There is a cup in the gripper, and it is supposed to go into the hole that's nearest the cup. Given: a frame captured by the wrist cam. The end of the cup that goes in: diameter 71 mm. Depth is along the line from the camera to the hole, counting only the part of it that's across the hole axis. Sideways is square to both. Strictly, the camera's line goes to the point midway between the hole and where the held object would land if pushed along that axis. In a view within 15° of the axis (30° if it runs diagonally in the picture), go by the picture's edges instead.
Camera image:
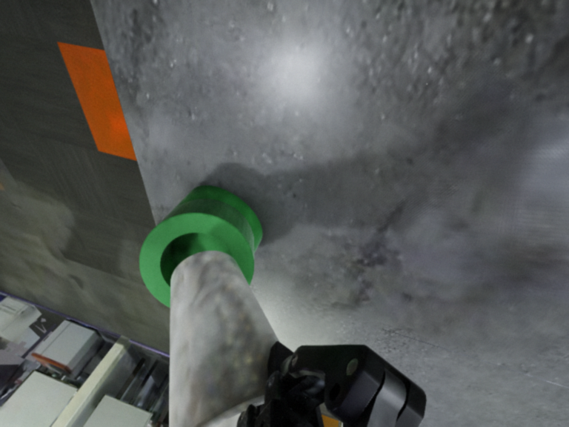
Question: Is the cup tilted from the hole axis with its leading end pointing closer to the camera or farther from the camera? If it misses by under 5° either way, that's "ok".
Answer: closer
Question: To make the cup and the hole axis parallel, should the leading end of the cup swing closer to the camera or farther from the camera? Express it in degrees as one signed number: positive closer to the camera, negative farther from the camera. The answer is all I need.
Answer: -8.1
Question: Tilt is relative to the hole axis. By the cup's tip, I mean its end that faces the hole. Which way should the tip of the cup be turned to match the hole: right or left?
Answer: Right
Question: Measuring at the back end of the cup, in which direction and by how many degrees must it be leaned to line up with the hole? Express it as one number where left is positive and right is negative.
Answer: +22.2°
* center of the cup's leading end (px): (205, 275)
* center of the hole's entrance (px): (197, 266)
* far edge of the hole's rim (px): (186, 296)
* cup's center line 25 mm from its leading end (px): (210, 294)
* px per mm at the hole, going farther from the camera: 0.9
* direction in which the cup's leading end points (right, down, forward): [-0.39, -0.51, 0.77]
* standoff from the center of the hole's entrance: 17.8 mm
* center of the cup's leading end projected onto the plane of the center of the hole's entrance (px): (208, 267)
